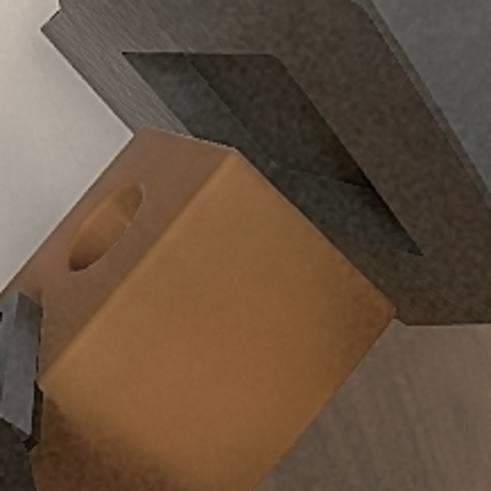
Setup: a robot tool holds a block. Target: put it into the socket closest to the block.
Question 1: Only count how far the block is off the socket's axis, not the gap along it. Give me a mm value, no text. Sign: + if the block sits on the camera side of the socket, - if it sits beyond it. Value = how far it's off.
-10.9
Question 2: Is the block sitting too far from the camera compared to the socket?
Yes
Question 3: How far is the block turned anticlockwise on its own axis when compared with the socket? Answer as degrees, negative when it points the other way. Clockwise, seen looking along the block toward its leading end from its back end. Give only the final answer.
7.3
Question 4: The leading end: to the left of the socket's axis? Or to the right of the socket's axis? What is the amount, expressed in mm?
right, 7.4 mm
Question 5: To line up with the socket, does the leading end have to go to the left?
yes
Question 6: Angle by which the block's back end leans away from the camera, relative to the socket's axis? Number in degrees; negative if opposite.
5.4
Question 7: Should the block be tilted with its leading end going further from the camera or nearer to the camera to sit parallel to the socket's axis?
further
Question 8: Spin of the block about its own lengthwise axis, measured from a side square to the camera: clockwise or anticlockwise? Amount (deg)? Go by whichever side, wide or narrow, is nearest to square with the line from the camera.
clockwise, 24.8°
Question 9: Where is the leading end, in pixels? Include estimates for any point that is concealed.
(258, 206)
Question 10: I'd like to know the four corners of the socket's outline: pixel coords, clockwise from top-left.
(119, 52), (275, 54), (426, 258), (247, 198)
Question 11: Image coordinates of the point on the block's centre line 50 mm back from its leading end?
(81, 407)
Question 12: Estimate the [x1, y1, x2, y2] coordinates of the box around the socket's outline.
[119, 52, 426, 258]
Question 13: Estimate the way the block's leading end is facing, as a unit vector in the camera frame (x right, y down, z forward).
[0.65, -0.73, 0.20]
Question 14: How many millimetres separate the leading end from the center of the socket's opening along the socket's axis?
5.6 mm
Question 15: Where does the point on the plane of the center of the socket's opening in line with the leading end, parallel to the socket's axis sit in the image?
(277, 184)
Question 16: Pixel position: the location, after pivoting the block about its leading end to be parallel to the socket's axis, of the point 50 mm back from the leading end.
(77, 410)
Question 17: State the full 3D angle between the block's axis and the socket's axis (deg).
5.4°
